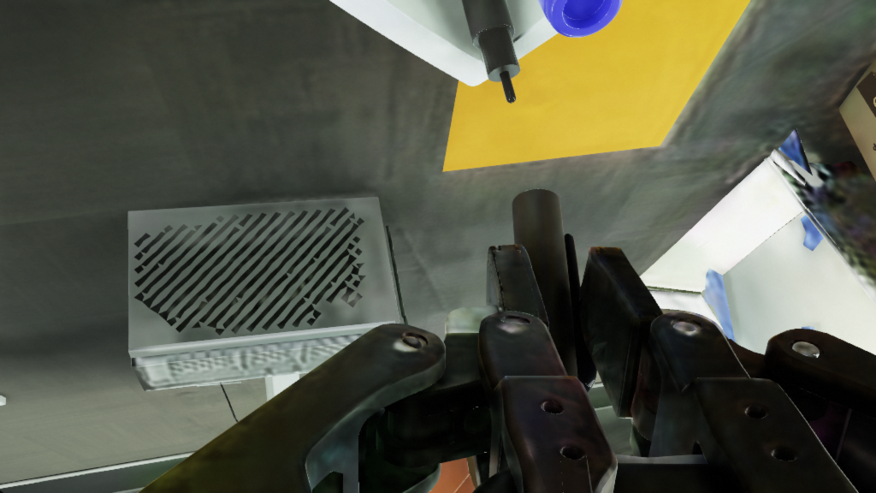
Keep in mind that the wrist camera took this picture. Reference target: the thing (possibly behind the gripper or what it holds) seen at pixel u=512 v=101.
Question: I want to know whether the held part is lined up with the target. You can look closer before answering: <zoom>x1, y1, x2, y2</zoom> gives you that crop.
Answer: <zoom>420, 70, 700, 350</zoom>
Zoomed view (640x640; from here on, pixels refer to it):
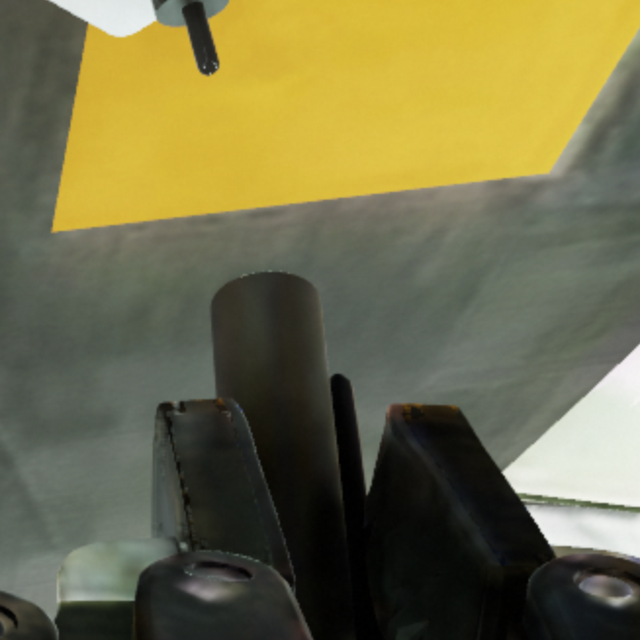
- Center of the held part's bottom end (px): [265, 302]
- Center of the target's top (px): [210, 72]
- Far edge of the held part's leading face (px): [272, 333]
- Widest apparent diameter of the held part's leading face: 111 px
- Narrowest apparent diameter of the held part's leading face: 63 px
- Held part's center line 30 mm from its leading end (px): [286, 539]
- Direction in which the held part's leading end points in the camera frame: [0.00, -0.84, 0.54]
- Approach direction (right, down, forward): [-0.18, -0.89, 0.43]
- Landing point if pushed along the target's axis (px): [206, 92]
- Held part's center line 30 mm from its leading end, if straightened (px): [333, 548]
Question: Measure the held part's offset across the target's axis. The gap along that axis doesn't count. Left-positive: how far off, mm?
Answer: 1.1 mm
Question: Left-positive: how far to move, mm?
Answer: -1.1 mm
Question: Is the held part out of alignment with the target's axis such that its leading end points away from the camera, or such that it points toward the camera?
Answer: Away
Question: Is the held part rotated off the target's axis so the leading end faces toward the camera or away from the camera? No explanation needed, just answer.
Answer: Away
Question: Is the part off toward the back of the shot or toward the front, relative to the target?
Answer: Toward the back
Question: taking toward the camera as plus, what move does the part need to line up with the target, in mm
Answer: +3.8 mm
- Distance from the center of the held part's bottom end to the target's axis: 4.0 mm
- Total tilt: 12°
